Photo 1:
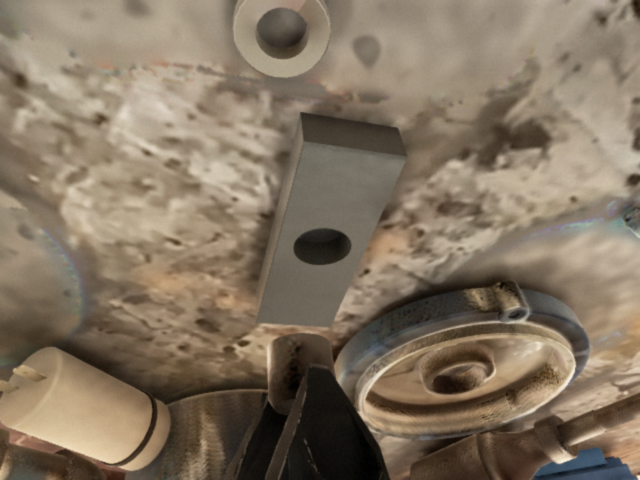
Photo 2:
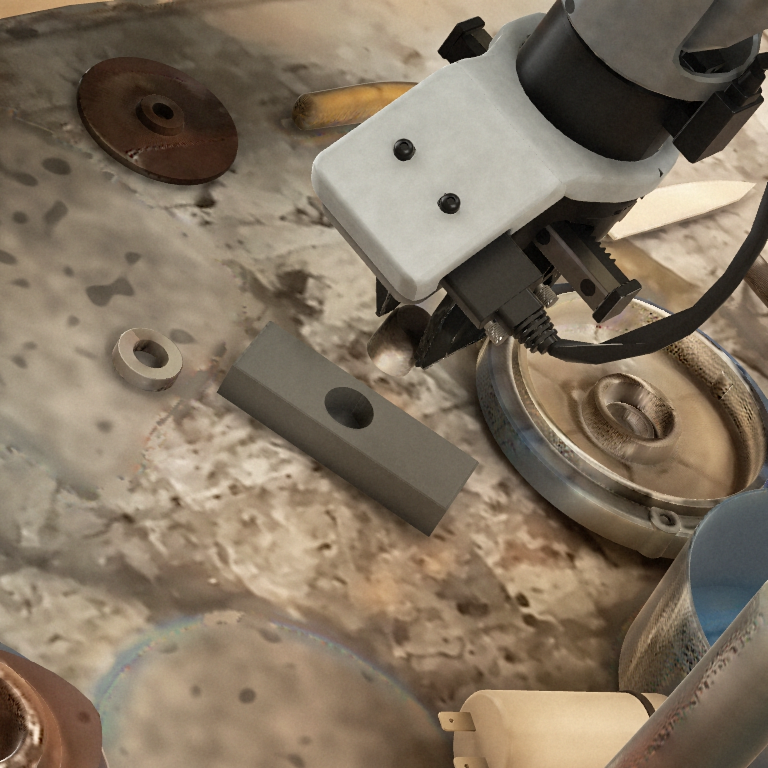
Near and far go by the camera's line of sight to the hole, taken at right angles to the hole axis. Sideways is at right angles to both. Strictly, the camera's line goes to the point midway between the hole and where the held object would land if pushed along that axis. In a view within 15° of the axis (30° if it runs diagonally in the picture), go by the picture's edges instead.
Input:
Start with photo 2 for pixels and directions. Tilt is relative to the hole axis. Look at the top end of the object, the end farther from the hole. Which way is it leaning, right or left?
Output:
Right

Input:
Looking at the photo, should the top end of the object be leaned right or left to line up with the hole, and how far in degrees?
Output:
Left, 6°

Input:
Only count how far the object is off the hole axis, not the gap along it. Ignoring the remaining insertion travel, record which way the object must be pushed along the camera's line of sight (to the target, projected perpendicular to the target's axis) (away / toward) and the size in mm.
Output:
Away, 9.3 mm

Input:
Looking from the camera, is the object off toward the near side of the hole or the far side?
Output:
Near side
